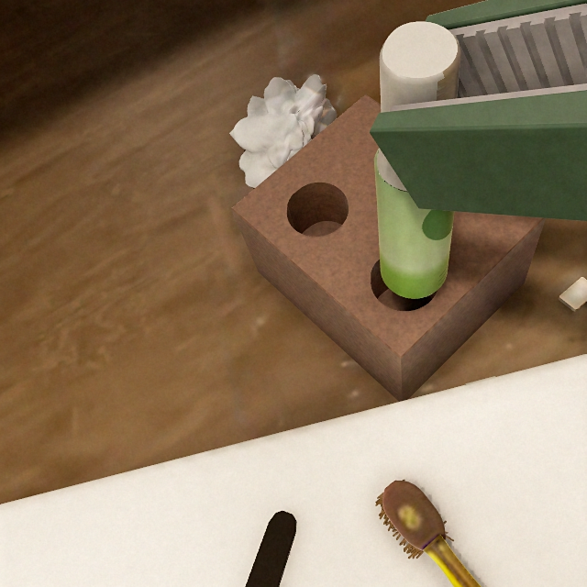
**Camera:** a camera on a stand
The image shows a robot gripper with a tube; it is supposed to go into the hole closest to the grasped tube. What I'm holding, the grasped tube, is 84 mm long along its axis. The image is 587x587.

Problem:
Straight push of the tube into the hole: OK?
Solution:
Not yet. Move the tube 2.7 mm left and 1.0 mm away from the camera. Then guide it straight in.
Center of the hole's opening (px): [404, 279]
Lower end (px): [413, 271]
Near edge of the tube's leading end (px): [413, 300]
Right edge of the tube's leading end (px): [447, 270]
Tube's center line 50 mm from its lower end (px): [417, 168]
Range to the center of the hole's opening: 20.3 cm
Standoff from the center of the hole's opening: 7.1 mm
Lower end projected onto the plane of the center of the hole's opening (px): [413, 282]
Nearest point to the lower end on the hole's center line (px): [404, 268]
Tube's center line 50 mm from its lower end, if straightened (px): [414, 167]
